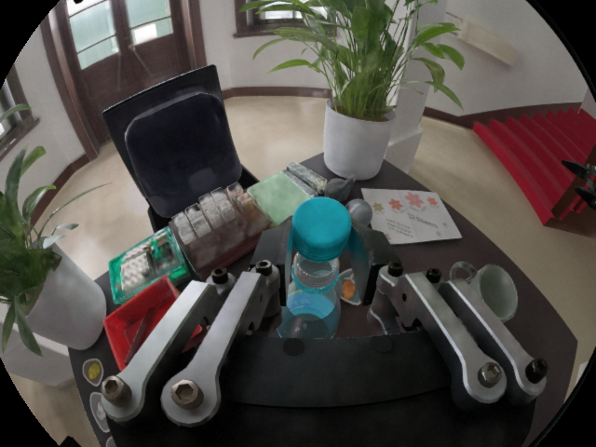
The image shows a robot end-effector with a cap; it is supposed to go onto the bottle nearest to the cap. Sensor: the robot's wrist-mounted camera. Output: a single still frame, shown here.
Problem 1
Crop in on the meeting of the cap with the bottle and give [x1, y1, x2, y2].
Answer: [270, 210, 380, 320]
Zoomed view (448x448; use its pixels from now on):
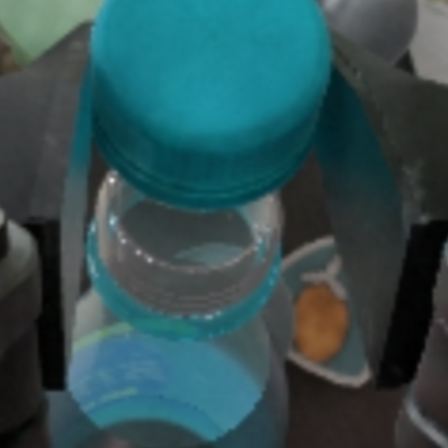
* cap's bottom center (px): (204, 102)
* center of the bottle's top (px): (192, 198)
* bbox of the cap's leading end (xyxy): [86, 3, 319, 212]
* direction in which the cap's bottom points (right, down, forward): [0.02, 0.50, 0.86]
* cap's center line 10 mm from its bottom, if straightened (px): (210, 56)
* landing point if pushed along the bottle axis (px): (199, 132)

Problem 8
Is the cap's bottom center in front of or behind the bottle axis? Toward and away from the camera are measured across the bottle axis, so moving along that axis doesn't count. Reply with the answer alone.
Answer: behind

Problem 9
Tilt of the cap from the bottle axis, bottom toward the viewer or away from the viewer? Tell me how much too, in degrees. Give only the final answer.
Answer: 9 degrees away

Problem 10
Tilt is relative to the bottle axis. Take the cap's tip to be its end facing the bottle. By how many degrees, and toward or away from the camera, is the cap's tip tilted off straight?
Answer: 9 degrees, away from the camera.
